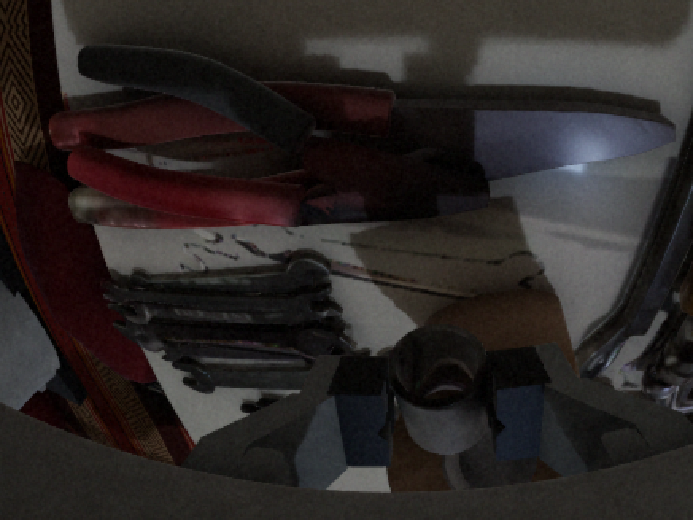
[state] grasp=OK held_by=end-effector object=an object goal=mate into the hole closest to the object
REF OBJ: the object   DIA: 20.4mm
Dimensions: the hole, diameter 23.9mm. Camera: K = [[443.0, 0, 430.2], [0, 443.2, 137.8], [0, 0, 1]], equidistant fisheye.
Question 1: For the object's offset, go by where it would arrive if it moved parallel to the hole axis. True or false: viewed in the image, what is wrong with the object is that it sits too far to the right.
False
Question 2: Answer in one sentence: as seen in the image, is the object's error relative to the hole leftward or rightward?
Its error is leftward.
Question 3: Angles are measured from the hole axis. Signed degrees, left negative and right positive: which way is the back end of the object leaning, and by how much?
+10°
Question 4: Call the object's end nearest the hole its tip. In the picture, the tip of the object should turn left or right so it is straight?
right
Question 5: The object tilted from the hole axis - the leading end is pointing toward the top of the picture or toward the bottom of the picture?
down
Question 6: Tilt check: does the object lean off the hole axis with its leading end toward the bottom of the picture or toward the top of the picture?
down
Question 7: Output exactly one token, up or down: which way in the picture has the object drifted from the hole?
up
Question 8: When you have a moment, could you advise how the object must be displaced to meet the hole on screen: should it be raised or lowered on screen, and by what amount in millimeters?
Lowered, 12 mm
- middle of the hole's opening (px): (488, 460)
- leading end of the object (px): (447, 418)
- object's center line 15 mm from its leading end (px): (442, 389)
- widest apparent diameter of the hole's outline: 88 px
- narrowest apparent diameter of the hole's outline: 82 px
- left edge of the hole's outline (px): (444, 462)
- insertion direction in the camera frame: [0.29, 0.61, 0.73]
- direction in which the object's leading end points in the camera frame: [0.11, 0.88, 0.47]
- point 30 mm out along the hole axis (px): (462, 466)
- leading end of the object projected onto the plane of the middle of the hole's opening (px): (462, 420)
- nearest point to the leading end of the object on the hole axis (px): (477, 463)
